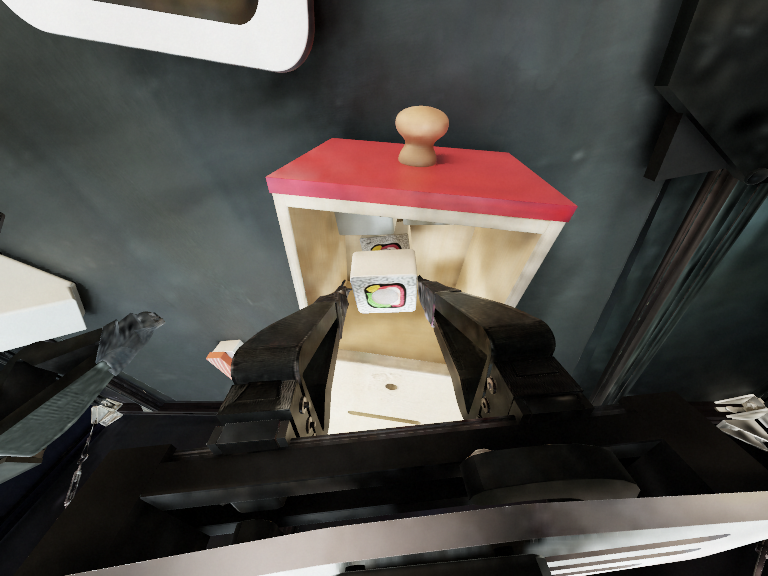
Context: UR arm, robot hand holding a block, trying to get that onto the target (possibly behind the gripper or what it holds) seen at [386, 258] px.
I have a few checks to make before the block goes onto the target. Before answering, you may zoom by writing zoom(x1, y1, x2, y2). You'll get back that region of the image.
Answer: zoom(330, 150, 480, 300)
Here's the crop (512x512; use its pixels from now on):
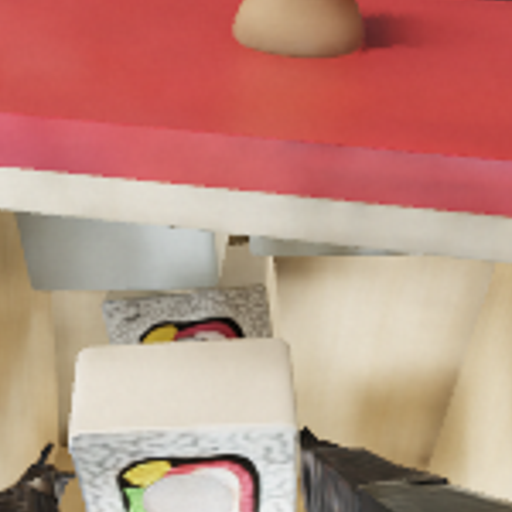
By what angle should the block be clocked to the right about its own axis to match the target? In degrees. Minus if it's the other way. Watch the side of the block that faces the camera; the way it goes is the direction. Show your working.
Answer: Across its leading end, its midline runs from [92, 411] to [287, 402]
Matched to the target, that would run from [95, 419] to [287, 393]
So it's rolled about 8° to the right
So: -8
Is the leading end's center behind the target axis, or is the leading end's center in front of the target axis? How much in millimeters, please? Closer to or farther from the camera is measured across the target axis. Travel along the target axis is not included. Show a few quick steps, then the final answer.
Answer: Leading end at [189, 407], target at [193, 369]
Gap along the axis ≈ 27.3 mm
Pushed straight on, it lands at [203, 332]
Its miss has a component of 37.8 px toward the viewer
Scale that way ≈ 3.86 px/mm
Offset = 37.8 / 3.86 = 9.8 mm
So: in front, 9.8 mm
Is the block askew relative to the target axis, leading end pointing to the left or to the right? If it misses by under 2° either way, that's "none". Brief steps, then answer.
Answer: Leading end at [189, 407]
20 mm back along its center line: [189, 493]
If it were straight, that would be at [175, 475]
The difference has a component of 17.2 px to the right
At about 5.73 px/mm, that's 17.2 / 5.73 = 3.0 mm
Its tail end leans asin(3.0 / 20) = 9° that way, so its leading end points to the left
So: left
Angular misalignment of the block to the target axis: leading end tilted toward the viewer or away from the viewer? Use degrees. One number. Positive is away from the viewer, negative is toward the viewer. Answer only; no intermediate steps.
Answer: -12
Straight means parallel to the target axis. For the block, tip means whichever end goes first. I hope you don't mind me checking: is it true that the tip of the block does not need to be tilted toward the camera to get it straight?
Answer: Yes
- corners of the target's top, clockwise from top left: [95, 306], [265, 286], [285, 427], [133, 439]
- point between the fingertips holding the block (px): [186, 464]
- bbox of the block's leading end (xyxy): [74, 330, 291, 469]
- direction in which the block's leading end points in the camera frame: [0.00, -0.81, 0.59]
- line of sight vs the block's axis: 49°
